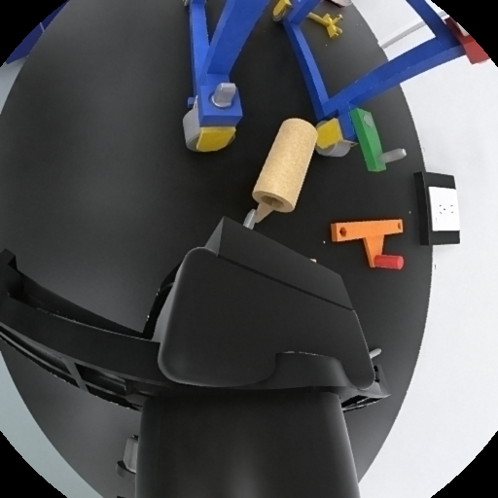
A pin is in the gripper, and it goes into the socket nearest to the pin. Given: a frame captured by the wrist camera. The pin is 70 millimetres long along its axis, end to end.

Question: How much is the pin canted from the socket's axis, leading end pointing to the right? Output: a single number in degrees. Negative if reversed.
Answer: 3
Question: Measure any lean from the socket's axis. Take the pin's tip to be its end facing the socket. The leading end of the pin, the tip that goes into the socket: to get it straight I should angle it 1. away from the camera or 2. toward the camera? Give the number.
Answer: 1
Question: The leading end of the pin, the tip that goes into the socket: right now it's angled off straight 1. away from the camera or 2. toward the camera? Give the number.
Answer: 2
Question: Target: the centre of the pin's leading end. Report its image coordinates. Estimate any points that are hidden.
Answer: [255, 210]
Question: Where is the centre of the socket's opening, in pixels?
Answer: [272, 202]
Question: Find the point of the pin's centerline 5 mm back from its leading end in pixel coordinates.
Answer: [251, 217]
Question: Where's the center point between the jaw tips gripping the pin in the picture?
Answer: [238, 246]
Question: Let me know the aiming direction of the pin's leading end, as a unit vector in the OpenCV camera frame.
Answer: [0.41, -0.91, 0.04]
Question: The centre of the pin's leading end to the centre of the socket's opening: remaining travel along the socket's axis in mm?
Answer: 9.0 mm
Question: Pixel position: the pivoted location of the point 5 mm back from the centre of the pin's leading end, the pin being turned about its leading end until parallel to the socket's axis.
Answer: [252, 217]
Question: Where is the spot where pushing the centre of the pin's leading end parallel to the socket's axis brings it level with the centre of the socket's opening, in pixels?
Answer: [260, 197]
